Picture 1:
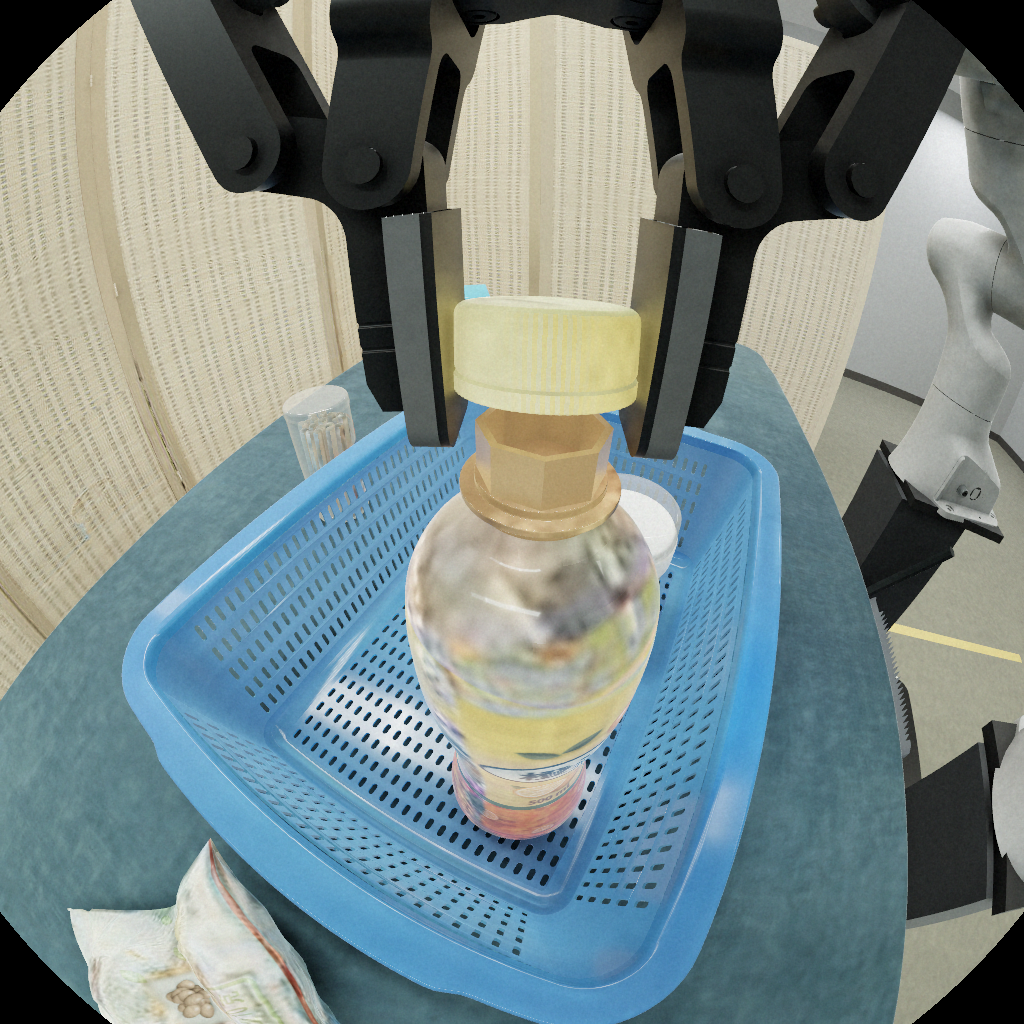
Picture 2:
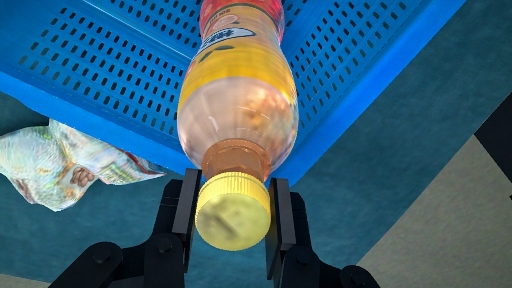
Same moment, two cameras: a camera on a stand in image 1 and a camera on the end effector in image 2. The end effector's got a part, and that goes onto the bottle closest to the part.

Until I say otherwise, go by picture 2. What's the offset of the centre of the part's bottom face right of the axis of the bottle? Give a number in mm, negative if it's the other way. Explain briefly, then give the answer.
Leading end at [233, 202], bottle at [235, 185]
Gap along the axis ≈ 8.1 mm
Pushed straight on, it lands at [234, 189]
Its miss has a component of 1.3 px left
Scale that way ≈ 2.31 px/mm
Offset = 1.3 / 2.31 = 0.6 mm
Answer: -0.6

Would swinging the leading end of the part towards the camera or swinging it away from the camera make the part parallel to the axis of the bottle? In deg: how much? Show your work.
If it were straight, the part would be seen about 45° from end-on
It's seen about 36° from end-on
Its tail end leans 45 - 36 = 9° towards the camera, so its leading end points away from the camera
Answer: 9 degrees towards

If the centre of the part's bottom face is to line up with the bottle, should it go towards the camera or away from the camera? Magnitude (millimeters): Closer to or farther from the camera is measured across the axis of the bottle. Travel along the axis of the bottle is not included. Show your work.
Picture 2: leading end at [233, 202], bottle at [235, 185]
Picture 1: leading end at [545, 386], bottle at [544, 423]
Let g be the gap along the axis, d the offset away from picture 2's camera, and s the offset to the right in picture 2
s ≈ -0.6 mm
In picture 2 it looks 6.9 mm out along the axis: 0.68 g + 0.74 d = 6.9
In picture 1 it looks 6.2 mm out along the axis: 0.88 g - 0.47 d + 0.07 s = 6.2
Solving: g = 8.1 mm, d = 1.9 mm
Answer: 1.9 mm towards
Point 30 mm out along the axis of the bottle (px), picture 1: [555, 255]
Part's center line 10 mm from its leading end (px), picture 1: [548, 327]
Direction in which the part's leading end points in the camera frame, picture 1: [-0.02, 0.85, 0.52]
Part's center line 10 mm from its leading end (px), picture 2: [233, 217]
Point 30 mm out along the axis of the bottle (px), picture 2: [234, 240]
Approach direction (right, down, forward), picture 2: [-0.03, -0.60, 0.80]
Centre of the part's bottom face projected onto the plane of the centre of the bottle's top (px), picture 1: [542, 428]

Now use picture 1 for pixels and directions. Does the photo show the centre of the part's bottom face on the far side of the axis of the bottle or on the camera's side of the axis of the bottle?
Camera's side

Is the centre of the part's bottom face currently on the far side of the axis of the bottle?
No

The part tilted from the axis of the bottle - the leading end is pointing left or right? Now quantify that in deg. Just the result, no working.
1 degree right
